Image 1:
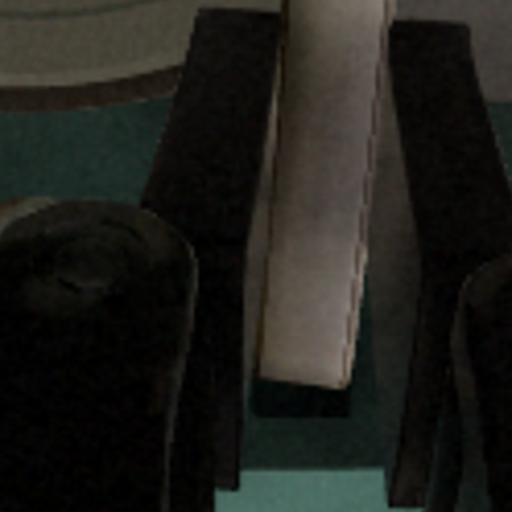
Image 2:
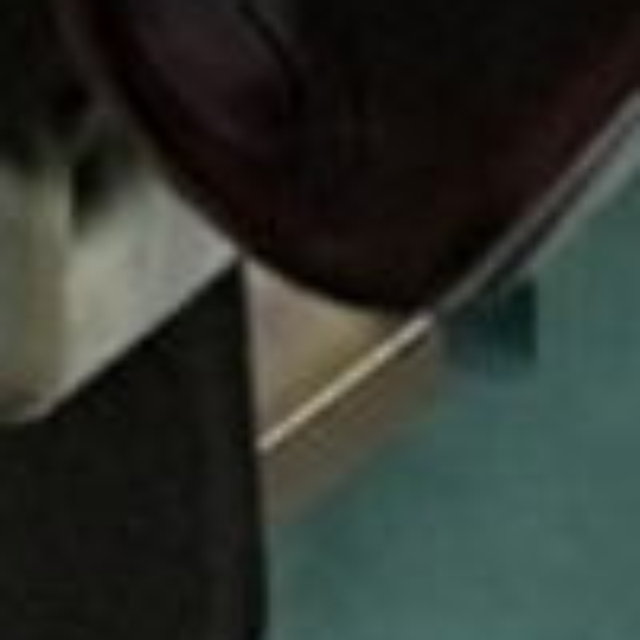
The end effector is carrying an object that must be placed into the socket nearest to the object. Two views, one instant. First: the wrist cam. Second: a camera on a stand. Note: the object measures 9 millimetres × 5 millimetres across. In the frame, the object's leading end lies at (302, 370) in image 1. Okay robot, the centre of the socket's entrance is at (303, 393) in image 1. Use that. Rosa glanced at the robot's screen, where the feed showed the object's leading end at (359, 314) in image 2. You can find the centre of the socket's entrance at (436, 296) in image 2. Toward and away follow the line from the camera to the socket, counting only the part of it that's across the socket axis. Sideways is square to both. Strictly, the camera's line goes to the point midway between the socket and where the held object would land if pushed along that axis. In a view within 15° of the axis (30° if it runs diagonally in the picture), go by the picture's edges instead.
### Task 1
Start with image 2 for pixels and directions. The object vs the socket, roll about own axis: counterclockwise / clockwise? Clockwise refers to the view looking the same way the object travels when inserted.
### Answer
Clockwise

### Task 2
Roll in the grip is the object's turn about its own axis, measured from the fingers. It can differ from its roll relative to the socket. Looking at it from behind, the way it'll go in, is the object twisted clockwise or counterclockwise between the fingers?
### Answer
clockwise

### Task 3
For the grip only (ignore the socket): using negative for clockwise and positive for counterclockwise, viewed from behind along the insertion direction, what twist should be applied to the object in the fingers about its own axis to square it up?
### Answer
6.1°

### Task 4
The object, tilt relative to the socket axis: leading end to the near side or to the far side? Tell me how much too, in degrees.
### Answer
Near side, 6.0 degrees

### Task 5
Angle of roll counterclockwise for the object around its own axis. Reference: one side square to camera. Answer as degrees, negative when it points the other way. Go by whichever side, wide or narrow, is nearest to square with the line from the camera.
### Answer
+35.6

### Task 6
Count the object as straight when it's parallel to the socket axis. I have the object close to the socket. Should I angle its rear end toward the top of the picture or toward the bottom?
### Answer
Top

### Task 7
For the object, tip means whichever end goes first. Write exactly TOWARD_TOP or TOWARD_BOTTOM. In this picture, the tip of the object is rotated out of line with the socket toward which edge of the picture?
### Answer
TOWARD_TOP

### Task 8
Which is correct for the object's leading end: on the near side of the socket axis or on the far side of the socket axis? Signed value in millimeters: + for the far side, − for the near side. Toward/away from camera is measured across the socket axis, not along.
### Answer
-1.3

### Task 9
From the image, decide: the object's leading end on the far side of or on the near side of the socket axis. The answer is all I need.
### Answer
Near side
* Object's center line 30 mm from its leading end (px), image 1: (329, 105)
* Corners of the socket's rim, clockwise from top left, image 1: (249, 370), (353, 370), (358, 417), (250, 417)
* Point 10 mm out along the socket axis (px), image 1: (308, 326)
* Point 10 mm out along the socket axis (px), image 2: (282, 389)
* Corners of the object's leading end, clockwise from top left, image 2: (277, 221), (449, 317), (443, 409), (275, 312)
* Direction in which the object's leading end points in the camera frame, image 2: [0.73, -0.48, 0.49]
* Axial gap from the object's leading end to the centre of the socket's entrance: 5.5 mm
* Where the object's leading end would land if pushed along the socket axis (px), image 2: (442, 264)
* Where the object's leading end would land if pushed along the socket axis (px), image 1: (299, 405)

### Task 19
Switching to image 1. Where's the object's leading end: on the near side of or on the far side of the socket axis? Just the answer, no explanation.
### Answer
Near side

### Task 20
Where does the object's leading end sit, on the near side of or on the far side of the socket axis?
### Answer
Near side
